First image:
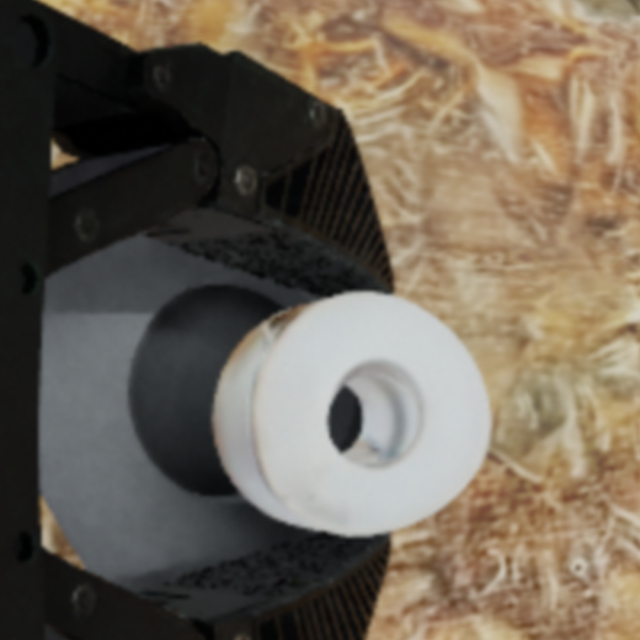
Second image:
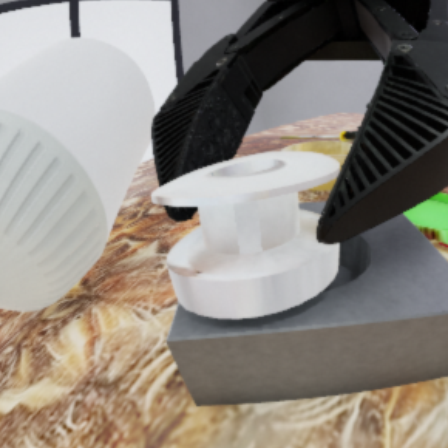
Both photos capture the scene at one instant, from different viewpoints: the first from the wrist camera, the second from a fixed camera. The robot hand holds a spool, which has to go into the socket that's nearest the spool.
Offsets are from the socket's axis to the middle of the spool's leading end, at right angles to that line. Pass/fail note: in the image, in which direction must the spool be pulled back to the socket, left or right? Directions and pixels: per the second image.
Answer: Right
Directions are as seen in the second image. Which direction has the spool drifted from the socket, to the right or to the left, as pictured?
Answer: It has drifted to the left.
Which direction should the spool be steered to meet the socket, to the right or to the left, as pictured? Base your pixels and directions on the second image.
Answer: It should be steered to the right.
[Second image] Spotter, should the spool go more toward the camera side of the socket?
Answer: No
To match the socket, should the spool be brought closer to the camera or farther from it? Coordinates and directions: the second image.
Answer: Farther
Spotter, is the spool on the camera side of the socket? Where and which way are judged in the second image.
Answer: Yes
